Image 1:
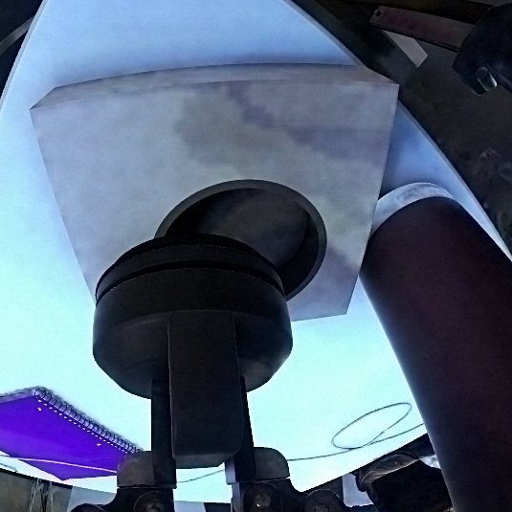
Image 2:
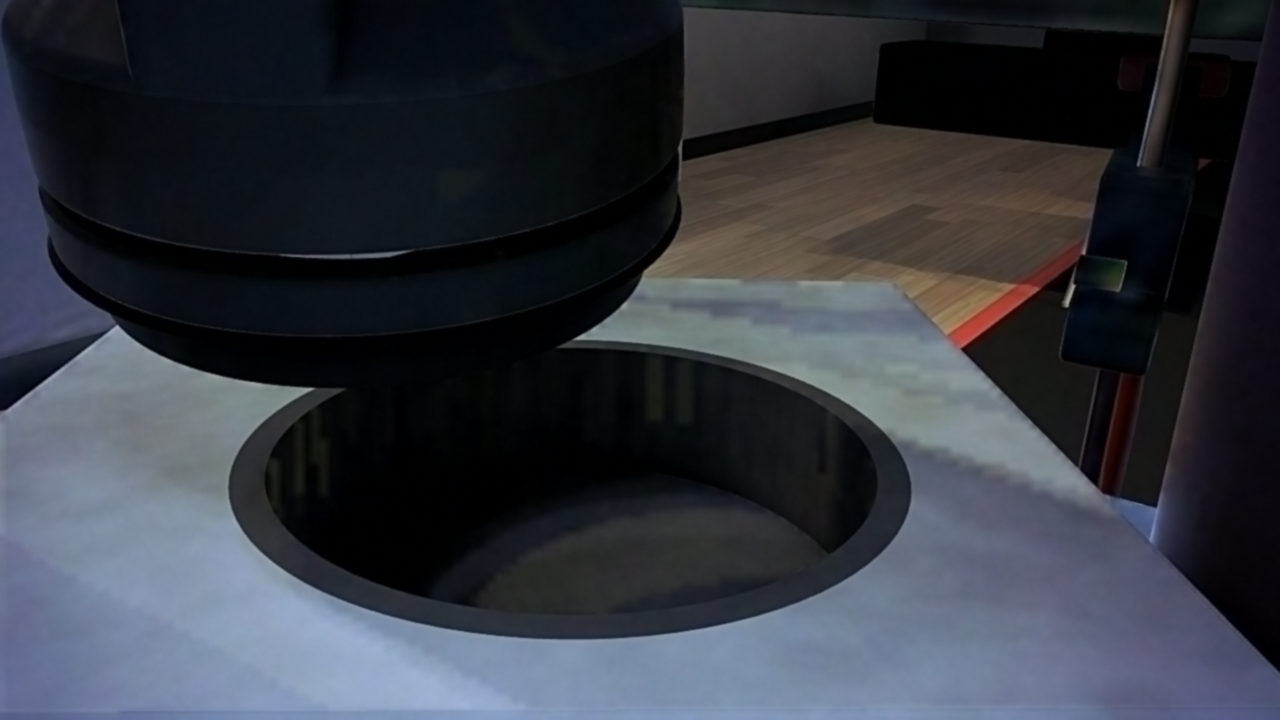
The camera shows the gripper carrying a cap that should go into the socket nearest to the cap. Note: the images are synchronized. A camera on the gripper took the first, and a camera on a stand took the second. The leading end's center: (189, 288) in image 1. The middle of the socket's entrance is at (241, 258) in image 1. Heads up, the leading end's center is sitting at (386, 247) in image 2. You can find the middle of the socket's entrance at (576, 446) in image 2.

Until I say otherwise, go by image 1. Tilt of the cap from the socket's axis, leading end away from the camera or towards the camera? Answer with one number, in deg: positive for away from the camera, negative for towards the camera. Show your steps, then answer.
If it were straight, the cap would be seen about 45° from end-on
It's seen about 57° from end-on
Its rear end leans 57 - 45 = 12° away from the camera, so its leading end points towards the camera
Final answer: -12

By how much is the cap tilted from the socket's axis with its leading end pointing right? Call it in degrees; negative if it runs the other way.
1

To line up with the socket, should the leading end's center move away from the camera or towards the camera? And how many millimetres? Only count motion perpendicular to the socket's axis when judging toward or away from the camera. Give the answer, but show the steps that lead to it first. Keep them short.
Image 1: leading end at (189, 288), socket at (241, 258)
Image 2: leading end at (386, 247), socket at (576, 446)
Let g be the gap along the axis, d the offset away from image 1's camera, and s the offset to the right in image 1
s ≈ -25.2 mm
In image 1 it looks 7.3 mm out along the axis: 0.67 g + 0.74 d + 0.08 s = 7.3
In image 2 it looks 26.3 mm out along the axis: 0.91 g - 0.42 d + 0.02 s = 26.3
Solving: g = 24.9 mm, d = -9.9 mm
Final answer: Away, 9.9 mm
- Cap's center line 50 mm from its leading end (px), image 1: (197, 403)
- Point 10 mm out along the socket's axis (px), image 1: (244, 272)
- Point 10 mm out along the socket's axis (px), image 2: (577, 377)
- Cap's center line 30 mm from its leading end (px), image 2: (364, 18)
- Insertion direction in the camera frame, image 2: [-0.03, 0.94, 0.34]
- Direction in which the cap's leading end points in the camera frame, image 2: [-0.03, 0.85, 0.52]
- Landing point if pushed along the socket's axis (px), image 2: (395, 419)
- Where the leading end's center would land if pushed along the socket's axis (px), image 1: (187, 250)

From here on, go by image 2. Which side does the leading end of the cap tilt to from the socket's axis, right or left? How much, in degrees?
Right, 2°

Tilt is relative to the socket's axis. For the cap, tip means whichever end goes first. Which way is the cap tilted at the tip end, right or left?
Right
